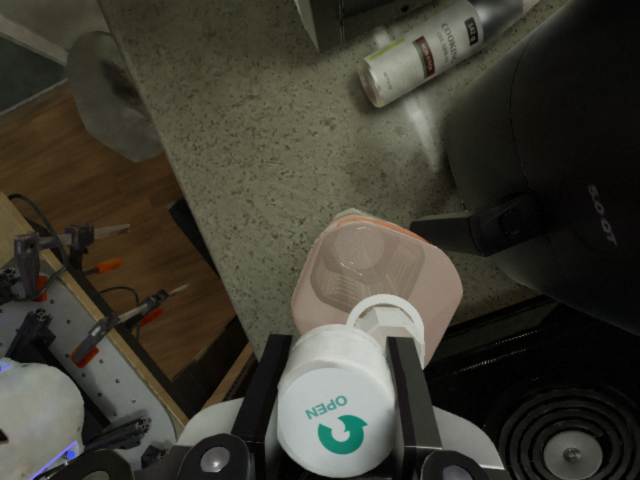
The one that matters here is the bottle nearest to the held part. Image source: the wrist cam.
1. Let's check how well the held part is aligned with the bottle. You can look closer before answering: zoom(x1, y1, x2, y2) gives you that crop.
zoom(190, 180, 440, 430)
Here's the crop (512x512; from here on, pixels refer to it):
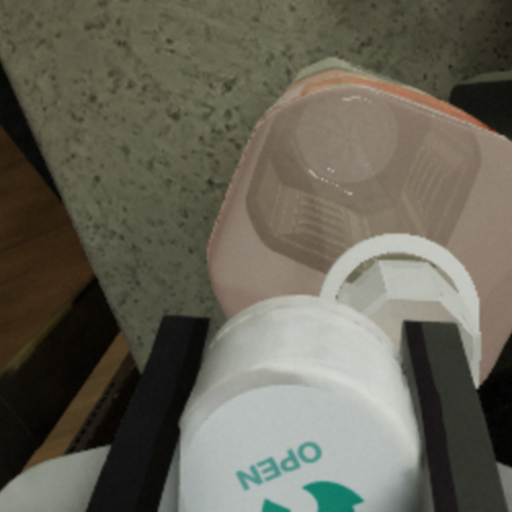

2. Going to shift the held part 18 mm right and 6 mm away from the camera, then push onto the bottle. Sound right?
Yes. It's already straight, so go ahead.
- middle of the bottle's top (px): (411, 356)
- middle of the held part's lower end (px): (303, 398)
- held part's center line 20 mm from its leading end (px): (299, 483)
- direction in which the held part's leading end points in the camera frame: [0.07, -0.10, 0.99]

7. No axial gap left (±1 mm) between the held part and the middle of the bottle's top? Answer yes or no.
no
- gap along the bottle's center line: 22 mm
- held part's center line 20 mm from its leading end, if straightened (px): (298, 486)
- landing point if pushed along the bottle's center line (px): (307, 333)
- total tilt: 1°
